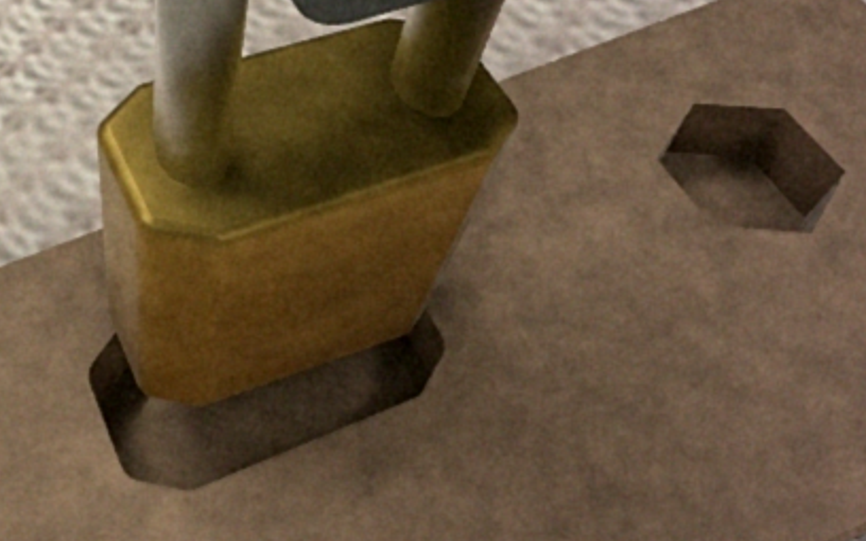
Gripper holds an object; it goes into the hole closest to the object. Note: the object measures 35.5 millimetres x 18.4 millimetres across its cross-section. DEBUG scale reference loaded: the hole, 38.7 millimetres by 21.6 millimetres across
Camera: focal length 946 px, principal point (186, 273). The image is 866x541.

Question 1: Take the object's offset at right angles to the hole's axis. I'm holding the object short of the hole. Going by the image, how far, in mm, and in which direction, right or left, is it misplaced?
1 mm, right
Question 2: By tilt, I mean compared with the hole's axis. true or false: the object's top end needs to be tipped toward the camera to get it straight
true
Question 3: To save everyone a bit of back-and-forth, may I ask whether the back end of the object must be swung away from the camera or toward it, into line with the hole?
Toward
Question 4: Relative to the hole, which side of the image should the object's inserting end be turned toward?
Right
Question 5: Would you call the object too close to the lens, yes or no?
No
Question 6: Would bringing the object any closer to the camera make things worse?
No
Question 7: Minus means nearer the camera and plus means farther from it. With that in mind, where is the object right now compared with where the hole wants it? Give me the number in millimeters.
+6 mm
